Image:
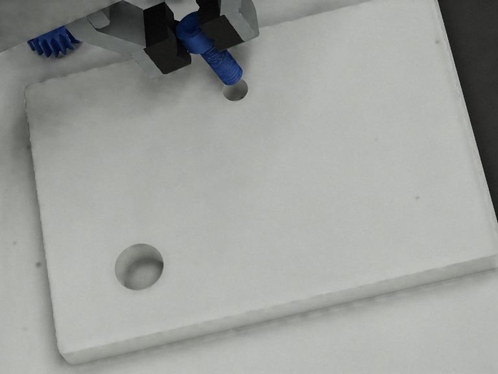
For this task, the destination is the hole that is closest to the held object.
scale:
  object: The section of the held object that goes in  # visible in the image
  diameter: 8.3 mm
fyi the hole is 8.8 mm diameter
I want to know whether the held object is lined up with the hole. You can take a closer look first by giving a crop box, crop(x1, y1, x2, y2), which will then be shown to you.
crop(170, 10, 290, 130)
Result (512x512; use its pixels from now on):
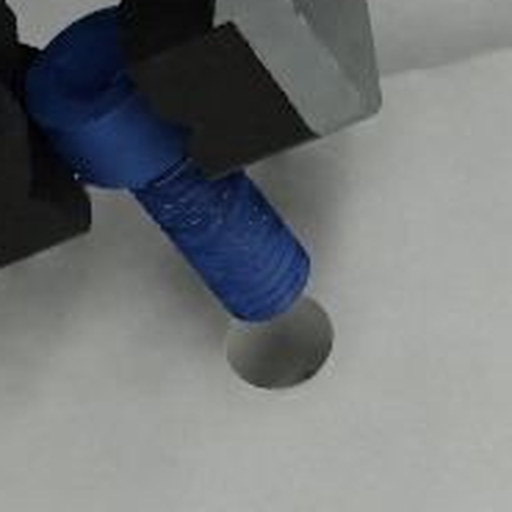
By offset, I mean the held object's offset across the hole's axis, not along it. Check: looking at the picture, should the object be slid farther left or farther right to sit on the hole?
Farther left
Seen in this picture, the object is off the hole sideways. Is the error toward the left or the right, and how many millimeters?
Toward the right, 0.8 mm
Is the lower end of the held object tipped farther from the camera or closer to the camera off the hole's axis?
closer
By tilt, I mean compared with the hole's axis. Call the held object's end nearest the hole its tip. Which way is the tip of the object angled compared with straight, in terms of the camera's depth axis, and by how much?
Toward the camera, 18.5°
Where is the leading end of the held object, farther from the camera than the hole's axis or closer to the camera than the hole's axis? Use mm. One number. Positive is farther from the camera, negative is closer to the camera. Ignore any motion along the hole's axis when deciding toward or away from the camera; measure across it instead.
+1.5
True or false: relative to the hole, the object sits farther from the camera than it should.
True
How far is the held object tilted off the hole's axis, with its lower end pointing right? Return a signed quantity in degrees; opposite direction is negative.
+14.6
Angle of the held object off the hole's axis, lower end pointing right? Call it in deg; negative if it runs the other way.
+14.6
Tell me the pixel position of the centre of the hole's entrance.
[279, 339]
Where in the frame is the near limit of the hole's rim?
[295, 384]
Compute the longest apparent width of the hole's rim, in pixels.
106 px
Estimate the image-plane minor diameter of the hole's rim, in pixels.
93 px
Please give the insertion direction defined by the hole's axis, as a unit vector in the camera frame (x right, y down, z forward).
[0.17, 0.42, 0.89]
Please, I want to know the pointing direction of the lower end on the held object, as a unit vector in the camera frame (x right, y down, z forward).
[0.48, 0.55, 0.68]
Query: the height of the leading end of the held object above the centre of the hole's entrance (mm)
6.7 mm
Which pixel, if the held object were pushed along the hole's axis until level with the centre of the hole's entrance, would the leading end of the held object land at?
[282, 322]
